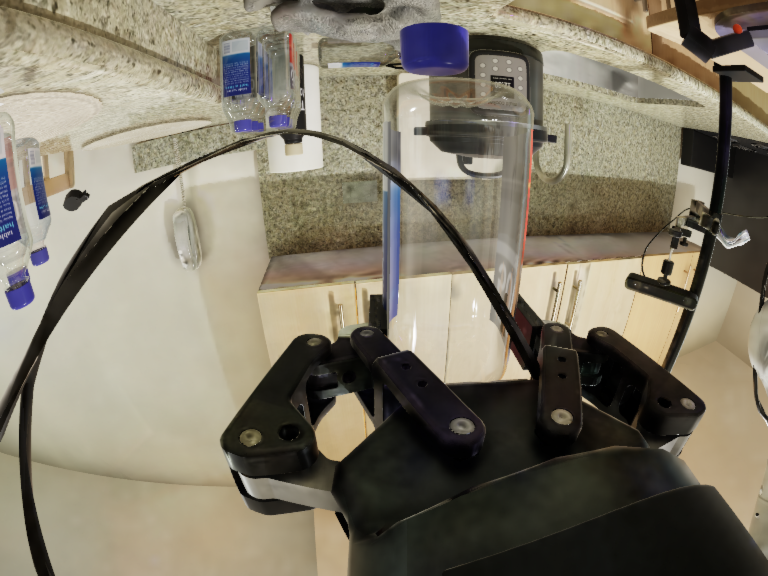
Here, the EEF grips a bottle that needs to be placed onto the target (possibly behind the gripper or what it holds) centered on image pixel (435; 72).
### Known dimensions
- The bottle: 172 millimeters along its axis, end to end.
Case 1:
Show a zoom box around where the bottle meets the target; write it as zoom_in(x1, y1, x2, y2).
zoom_in(310, 0, 640, 330)
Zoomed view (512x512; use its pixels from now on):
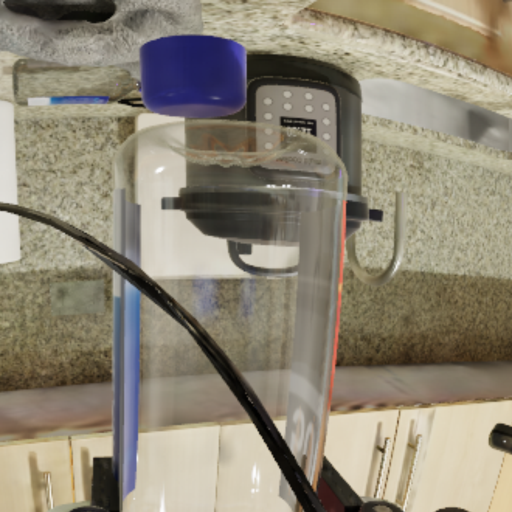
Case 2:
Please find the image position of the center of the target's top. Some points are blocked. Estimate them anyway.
[194, 111]
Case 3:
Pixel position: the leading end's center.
[226, 138]
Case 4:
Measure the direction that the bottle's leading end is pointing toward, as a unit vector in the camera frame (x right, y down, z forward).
[0.00, -0.94, -0.35]
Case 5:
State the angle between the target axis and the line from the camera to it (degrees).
79
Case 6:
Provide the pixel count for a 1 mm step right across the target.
3.4
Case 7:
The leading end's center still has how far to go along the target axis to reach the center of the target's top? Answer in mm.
9.3 mm
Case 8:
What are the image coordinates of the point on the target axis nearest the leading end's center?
[195, 141]
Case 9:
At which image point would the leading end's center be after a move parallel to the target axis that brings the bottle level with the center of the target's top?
[226, 107]
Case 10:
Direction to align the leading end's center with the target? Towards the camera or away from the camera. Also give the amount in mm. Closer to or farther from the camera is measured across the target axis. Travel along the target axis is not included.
Can't tell exactly from this view: probably between 1.0 mm towards and 10.0 mm away. A closer look or another angle would help.
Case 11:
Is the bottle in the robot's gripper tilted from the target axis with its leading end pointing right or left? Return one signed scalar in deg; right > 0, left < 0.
1
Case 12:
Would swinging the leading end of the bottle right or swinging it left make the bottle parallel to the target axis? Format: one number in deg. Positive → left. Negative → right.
1
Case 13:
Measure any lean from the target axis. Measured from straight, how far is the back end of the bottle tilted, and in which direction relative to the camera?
4°, toward the camera
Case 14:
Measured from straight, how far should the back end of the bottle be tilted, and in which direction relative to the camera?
4°, away from the camera
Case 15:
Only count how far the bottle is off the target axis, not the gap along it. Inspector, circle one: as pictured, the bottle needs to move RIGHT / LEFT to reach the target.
Left
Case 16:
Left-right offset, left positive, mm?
-9.0 mm
